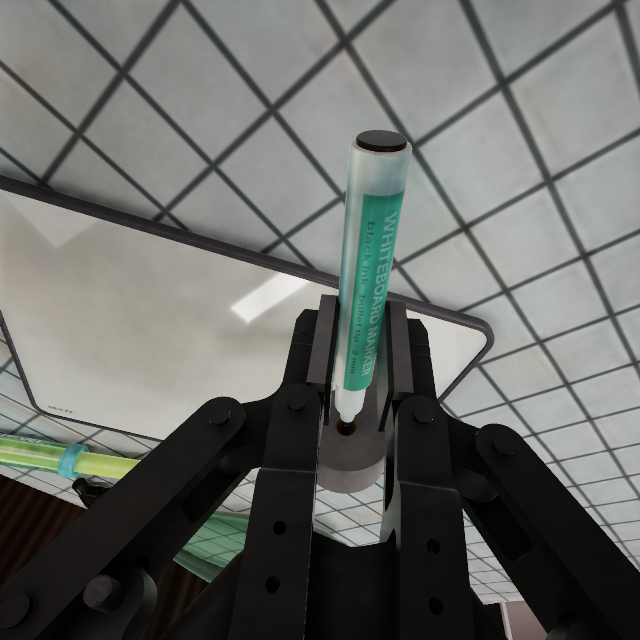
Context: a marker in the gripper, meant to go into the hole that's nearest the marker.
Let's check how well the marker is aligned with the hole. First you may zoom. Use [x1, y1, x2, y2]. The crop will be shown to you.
[300, 390, 400, 490]
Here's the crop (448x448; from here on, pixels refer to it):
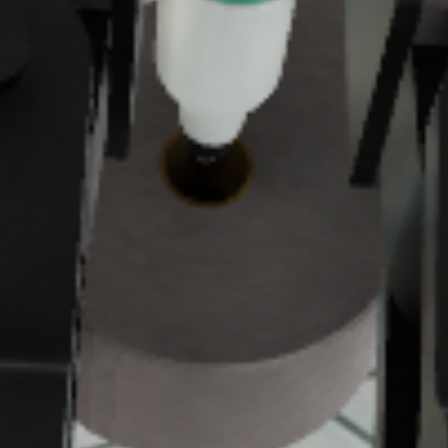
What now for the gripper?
It's lined up and straight, so guide it straight in.
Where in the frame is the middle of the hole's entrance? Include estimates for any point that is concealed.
(206, 164)
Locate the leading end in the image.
(206, 157)
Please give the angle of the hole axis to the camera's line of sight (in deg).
32°
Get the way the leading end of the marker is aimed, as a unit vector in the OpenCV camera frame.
[-0.02, 0.73, 0.68]
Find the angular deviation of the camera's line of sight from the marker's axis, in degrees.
33°
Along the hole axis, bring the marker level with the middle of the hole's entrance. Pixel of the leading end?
(204, 169)
